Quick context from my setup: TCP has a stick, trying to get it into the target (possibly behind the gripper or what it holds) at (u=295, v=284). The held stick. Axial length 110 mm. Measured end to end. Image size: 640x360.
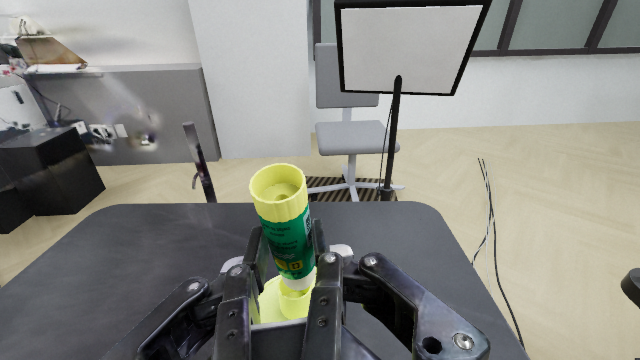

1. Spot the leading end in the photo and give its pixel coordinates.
(299, 275)
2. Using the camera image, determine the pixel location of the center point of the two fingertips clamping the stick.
(289, 235)
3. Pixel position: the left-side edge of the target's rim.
(279, 286)
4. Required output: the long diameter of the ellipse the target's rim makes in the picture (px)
32 px
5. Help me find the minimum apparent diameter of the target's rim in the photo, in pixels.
26 px
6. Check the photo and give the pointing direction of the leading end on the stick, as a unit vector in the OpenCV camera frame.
[0.05, 0.71, 0.71]
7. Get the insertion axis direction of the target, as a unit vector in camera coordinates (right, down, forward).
[0.01, 0.86, 0.51]
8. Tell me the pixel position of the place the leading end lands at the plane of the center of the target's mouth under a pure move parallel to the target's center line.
(300, 291)
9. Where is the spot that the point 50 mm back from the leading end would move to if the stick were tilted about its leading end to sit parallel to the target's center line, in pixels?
(295, 228)
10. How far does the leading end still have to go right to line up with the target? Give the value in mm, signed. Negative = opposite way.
-4.2
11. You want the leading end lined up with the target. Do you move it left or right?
Left
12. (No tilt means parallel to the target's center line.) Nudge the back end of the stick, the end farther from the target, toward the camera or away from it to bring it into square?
Away from it
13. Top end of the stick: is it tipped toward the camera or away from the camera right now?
toward
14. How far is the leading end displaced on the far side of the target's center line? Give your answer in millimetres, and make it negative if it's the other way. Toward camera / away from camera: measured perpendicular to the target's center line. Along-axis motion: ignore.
-8.4
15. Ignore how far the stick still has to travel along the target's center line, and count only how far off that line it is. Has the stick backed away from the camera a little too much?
No
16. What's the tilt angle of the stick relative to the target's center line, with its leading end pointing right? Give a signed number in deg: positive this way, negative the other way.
4
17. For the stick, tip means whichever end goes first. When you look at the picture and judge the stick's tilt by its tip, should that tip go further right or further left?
The tip should go further left.
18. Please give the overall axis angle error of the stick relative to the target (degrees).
15°
